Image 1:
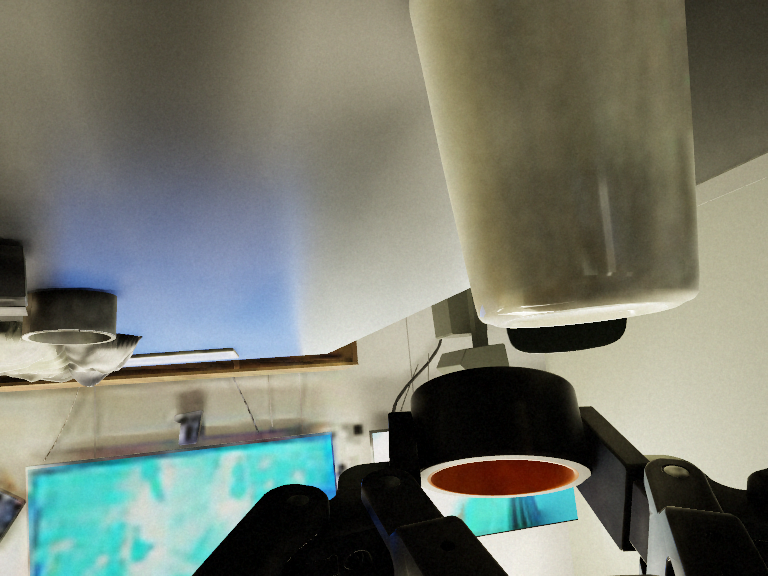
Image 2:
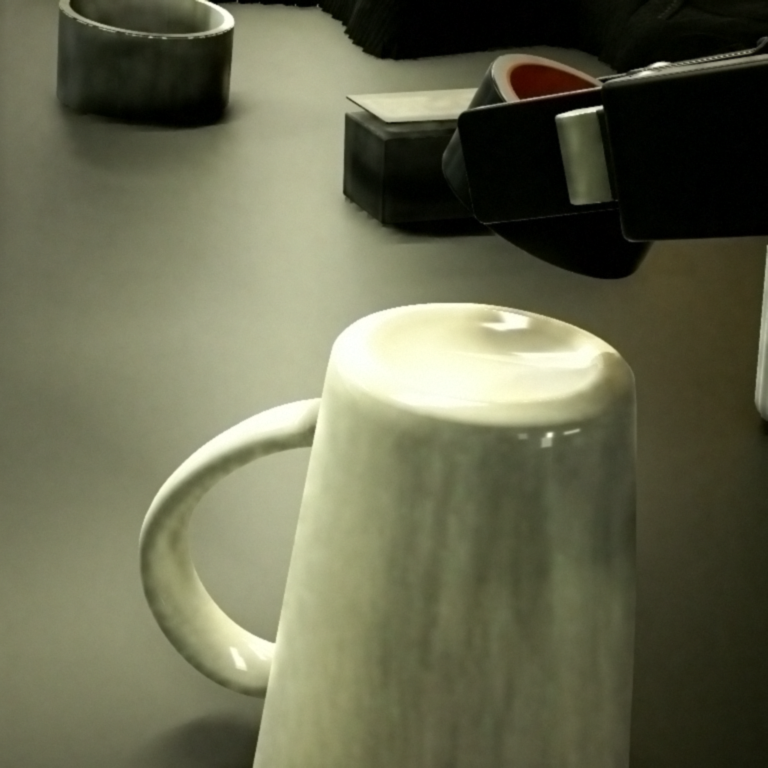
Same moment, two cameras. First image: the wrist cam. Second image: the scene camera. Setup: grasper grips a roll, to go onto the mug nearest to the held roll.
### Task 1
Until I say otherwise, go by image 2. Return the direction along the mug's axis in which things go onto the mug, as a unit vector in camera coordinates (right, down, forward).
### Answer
[-0.08, 0.91, 0.41]
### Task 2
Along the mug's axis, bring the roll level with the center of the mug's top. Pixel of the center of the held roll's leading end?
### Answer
(529, 305)
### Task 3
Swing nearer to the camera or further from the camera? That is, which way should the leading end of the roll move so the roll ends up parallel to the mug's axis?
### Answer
nearer
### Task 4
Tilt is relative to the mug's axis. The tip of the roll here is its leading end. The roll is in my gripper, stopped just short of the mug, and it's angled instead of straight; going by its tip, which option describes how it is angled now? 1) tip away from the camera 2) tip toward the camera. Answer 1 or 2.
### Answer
1
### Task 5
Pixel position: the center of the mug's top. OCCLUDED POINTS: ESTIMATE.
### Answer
(484, 350)
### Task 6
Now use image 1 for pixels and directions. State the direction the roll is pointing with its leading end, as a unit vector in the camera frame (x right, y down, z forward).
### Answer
[0.01, -0.84, 0.54]
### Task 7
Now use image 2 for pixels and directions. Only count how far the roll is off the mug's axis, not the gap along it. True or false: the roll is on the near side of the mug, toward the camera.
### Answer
False
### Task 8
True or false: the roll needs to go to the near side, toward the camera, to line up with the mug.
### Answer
True
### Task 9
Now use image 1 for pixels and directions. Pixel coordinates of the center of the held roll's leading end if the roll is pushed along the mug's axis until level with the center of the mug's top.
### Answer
(482, 326)
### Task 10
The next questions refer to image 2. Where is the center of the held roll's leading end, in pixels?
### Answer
(541, 210)
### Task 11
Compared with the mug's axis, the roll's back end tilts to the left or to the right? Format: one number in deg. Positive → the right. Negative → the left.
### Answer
22
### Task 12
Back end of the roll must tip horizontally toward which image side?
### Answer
Left
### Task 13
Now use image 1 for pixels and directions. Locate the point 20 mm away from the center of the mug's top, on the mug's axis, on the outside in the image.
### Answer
(593, 386)
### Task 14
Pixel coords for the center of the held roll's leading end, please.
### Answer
(491, 398)
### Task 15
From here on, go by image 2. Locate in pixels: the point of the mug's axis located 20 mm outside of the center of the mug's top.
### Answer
(494, 254)
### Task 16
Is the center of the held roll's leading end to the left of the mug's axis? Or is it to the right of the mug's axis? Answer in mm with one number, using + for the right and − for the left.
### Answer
8.1
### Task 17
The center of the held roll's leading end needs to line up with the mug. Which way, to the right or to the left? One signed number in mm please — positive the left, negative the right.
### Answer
8.1
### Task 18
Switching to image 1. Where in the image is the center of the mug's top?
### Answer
(583, 316)
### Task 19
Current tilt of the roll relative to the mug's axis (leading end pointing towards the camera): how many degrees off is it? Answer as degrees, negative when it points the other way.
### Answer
-23
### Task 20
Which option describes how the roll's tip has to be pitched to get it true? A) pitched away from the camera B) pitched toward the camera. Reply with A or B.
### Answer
B
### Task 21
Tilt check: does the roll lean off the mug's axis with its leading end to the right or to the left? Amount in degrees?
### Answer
left, 1°
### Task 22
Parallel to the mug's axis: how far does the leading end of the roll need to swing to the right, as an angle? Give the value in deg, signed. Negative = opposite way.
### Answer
1
